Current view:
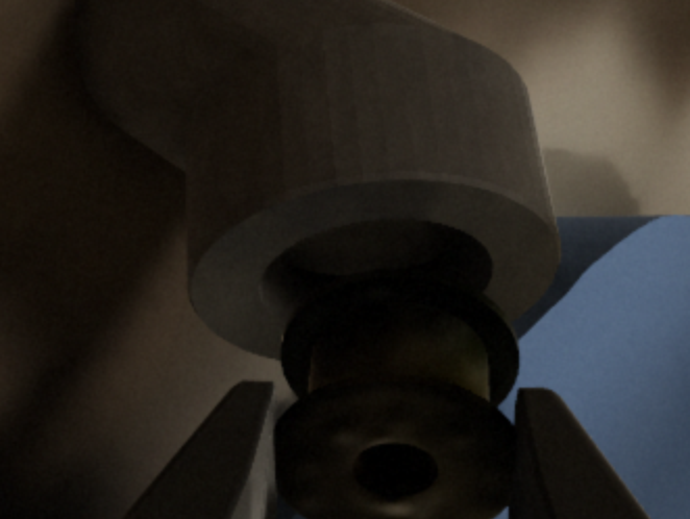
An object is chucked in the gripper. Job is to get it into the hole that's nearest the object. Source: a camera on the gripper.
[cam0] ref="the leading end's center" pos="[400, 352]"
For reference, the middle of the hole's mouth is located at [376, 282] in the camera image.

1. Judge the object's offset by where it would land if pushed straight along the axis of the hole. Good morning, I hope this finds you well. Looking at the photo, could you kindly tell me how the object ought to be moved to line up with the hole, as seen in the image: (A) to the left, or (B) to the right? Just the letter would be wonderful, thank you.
A
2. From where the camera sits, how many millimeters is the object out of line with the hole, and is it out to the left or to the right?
1 mm, to the right
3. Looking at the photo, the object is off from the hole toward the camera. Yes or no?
Yes
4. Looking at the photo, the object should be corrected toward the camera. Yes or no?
No
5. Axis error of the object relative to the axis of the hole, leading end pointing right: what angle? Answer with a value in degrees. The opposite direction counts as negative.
7
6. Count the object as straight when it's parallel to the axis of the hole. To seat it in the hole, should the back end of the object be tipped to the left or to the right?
right
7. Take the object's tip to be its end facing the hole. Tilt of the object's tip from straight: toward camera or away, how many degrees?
Away, 15°
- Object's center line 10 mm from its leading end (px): [395, 451]
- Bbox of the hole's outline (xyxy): [259, 219, 492, 337]
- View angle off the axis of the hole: 61°
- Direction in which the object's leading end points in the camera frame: [0.03, -0.55, 0.83]
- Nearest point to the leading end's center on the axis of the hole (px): [388, 392]
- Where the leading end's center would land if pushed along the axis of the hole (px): [387, 239]
